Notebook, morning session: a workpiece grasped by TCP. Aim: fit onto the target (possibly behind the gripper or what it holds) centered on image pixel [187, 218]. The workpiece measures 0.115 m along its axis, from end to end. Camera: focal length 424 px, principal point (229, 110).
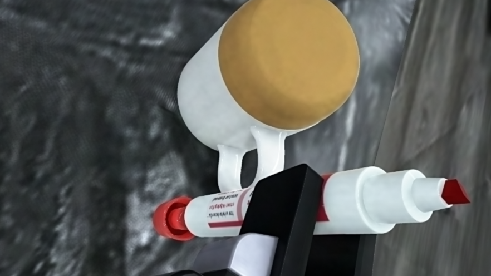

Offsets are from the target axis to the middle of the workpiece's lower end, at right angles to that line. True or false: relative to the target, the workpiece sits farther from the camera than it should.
True
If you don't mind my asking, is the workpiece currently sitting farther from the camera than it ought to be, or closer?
farther
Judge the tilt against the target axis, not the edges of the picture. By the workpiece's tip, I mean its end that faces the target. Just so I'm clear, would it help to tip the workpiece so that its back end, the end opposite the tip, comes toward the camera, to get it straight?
Yes
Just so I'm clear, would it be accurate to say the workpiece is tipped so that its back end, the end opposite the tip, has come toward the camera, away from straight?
No
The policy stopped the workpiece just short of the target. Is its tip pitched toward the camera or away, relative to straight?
Its tip is pitched toward the camera.
